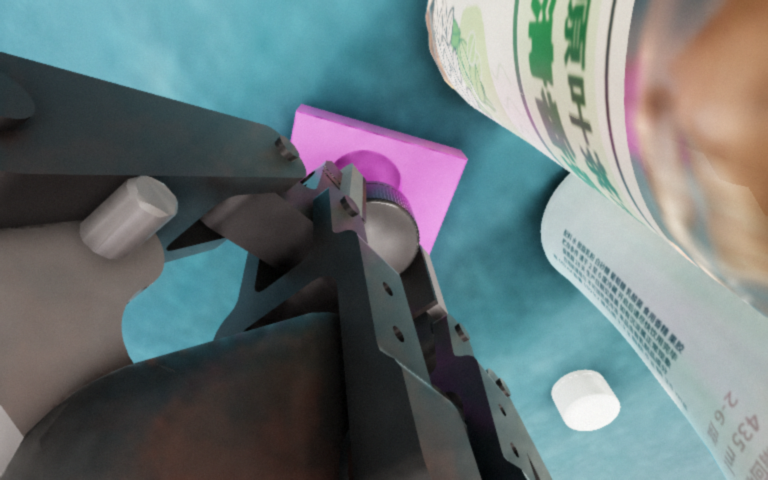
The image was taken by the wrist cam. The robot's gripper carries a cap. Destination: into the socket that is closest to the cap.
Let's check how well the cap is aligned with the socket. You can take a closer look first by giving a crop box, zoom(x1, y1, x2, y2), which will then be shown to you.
zoom(280, 120, 450, 290)
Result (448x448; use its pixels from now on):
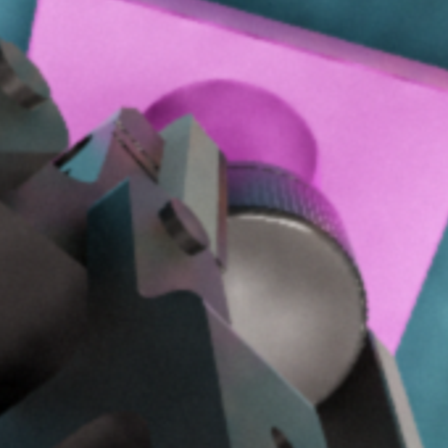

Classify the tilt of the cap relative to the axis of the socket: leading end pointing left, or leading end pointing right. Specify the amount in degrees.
left, 2°

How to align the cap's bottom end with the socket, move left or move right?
left

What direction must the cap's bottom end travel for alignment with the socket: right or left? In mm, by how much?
left, 2.5 mm

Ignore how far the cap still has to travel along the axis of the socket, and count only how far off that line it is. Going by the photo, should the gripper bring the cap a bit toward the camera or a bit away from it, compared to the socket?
A bit toward the camera, 2.4 mm.
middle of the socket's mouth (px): (221, 179)
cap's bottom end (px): (240, 267)
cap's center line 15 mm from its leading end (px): (245, 318)
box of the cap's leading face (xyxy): [126, 159, 350, 365]
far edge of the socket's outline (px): (222, 270)
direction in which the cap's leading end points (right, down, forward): [-0.07, -0.45, 0.89]
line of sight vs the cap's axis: 24°
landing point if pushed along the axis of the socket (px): (238, 193)
